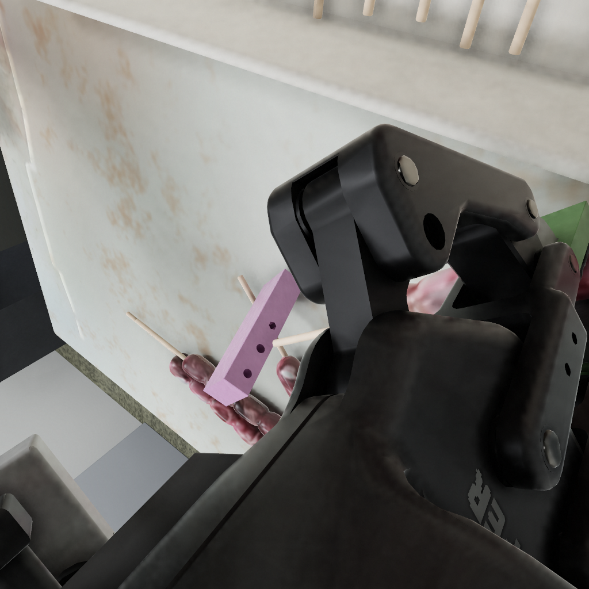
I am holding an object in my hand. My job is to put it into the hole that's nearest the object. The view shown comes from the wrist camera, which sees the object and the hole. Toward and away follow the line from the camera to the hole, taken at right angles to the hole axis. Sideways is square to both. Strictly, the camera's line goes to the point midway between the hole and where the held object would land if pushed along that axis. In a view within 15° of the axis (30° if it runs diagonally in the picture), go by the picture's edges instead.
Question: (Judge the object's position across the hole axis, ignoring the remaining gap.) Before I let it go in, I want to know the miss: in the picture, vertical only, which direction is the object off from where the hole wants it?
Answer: Down

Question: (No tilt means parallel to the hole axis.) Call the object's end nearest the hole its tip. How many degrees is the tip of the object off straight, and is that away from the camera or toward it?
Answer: 1.7°, toward the camera

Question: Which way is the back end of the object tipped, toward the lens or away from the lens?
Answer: Away from the lens

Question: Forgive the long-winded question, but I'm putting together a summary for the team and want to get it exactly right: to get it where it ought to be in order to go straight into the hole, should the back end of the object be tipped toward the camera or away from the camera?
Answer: Toward

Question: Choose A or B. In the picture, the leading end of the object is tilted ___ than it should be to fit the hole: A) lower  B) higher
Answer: B

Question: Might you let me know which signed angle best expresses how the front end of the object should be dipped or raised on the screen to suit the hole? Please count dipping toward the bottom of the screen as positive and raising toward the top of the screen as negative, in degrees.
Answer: +10.1°

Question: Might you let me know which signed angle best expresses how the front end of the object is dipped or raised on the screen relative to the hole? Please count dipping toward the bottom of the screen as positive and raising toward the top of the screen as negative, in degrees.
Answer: -10.1°
